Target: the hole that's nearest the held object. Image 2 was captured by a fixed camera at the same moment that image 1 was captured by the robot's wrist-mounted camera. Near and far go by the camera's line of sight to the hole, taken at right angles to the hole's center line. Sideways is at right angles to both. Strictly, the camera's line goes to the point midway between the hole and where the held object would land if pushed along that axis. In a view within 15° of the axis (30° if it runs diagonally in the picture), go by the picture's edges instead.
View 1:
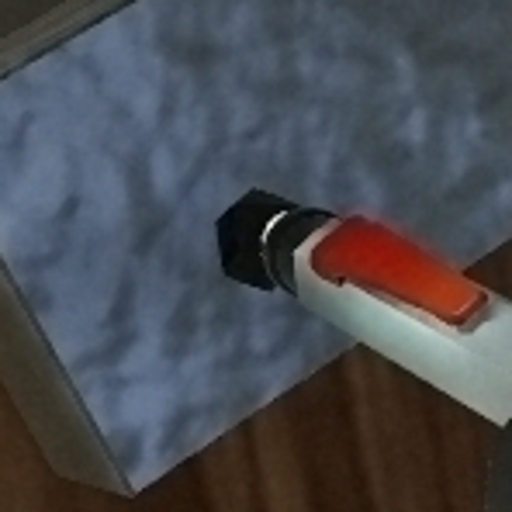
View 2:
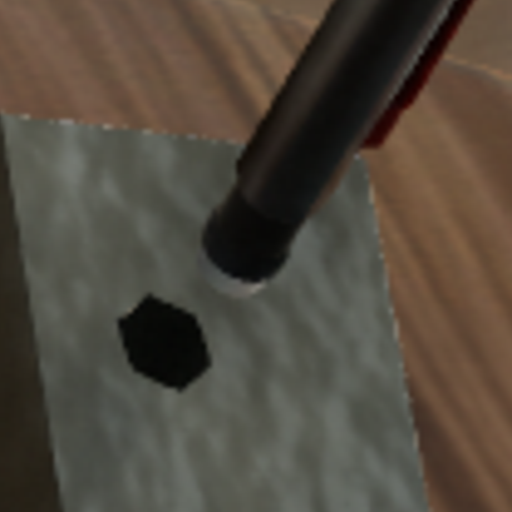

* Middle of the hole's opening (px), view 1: (262, 239)
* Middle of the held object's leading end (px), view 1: (293, 244)
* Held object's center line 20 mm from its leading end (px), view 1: (371, 287)
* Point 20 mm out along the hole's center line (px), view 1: (355, 246)
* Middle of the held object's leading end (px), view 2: (228, 270)
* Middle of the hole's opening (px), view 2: (164, 343)
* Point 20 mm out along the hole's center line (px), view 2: (272, 233)
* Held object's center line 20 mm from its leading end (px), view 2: (316, 125)
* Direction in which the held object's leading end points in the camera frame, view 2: [-0.30, 0.55, 0.78]
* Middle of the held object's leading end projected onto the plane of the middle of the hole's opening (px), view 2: (169, 329)
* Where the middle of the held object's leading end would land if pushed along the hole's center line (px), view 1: (245, 240)
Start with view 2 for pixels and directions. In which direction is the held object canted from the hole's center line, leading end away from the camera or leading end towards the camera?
Towards
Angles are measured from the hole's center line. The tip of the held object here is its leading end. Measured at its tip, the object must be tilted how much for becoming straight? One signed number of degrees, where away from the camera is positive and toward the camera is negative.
+3°
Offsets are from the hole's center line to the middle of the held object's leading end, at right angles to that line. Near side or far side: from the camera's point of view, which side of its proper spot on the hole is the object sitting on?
Far side
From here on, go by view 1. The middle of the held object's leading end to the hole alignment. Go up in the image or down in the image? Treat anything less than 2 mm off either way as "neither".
neither
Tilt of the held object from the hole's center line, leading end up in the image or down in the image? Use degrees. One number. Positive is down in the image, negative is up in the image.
-9
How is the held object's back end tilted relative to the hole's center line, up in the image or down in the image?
Down
